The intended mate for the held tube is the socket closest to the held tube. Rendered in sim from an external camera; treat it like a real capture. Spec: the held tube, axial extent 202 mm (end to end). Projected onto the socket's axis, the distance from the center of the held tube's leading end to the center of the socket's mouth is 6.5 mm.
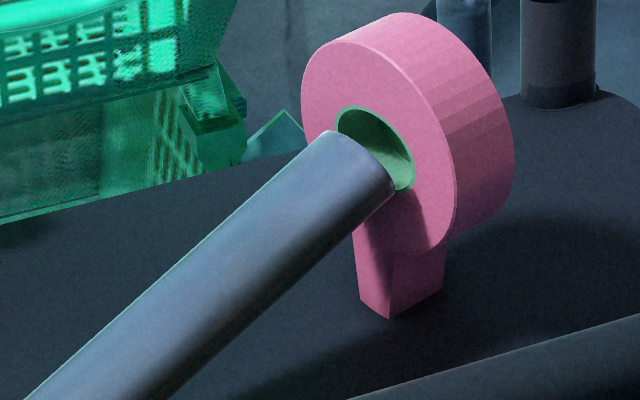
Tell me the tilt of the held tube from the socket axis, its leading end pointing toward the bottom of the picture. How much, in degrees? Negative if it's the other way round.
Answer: -14
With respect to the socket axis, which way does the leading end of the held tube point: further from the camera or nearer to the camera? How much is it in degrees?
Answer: Nearer, 12 deg
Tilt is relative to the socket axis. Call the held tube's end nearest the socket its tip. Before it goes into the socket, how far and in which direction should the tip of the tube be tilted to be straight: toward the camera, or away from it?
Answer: 12° away from the camera
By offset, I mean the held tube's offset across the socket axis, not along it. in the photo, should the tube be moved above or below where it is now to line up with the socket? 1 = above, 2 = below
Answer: 1
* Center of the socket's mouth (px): [374, 149]
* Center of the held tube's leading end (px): [359, 162]
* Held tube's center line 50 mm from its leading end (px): [245, 265]
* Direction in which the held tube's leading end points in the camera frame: [0.71, -0.64, 0.31]
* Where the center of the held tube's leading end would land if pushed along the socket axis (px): [374, 154]
